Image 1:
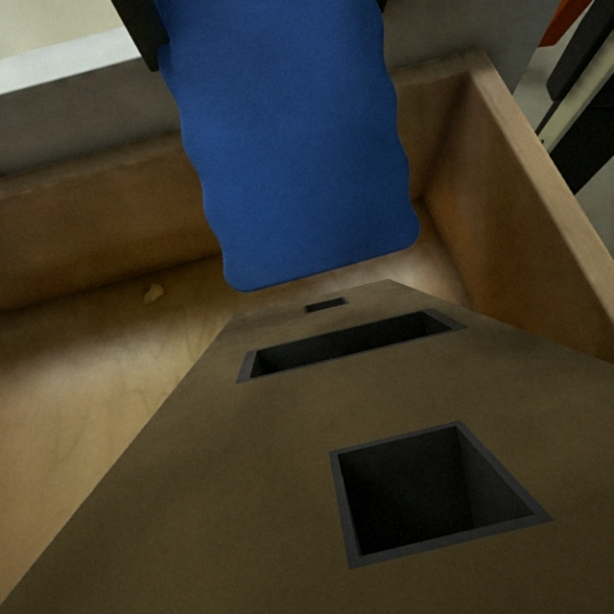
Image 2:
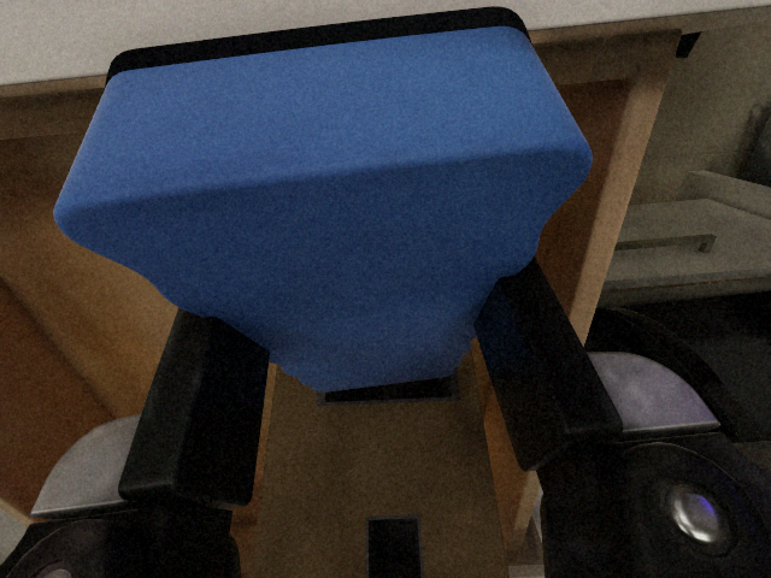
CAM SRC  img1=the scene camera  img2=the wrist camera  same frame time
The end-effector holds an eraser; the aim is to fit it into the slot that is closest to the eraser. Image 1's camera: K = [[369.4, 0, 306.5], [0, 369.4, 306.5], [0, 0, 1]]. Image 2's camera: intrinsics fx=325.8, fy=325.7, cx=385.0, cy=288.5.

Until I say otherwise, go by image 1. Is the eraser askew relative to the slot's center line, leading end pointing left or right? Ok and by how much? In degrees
right, 1°
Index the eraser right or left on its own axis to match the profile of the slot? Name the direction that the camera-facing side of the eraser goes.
left
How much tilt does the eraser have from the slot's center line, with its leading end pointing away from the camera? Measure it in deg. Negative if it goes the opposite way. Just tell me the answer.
3
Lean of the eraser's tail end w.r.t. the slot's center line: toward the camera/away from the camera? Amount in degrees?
toward, 3°
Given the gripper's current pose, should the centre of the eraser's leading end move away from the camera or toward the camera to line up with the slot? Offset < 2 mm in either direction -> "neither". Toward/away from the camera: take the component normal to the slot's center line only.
neither
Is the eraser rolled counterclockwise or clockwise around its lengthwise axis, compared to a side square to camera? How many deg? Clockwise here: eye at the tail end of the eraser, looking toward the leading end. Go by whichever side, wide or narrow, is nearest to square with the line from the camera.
counterclockwise, 8°
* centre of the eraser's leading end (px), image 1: [322, 268]
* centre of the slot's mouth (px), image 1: [344, 341]
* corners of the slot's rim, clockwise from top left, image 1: [256, 350], [421, 311], [455, 329], [247, 379]
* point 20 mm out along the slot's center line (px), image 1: [329, 275]
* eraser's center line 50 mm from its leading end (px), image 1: [275, 77]
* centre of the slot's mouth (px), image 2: [387, 370]
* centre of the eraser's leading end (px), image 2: [381, 356]
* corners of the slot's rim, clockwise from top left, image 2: [326, 345], [445, 340], [452, 396], [323, 402]
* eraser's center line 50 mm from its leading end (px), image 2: [369, 306]
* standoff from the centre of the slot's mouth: 22.2 mm
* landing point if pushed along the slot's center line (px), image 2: [383, 371]
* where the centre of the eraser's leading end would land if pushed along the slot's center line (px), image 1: [339, 342]
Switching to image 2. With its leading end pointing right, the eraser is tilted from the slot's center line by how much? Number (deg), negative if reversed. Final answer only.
1
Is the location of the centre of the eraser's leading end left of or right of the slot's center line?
left
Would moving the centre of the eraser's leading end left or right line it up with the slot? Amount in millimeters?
right, 1.5 mm
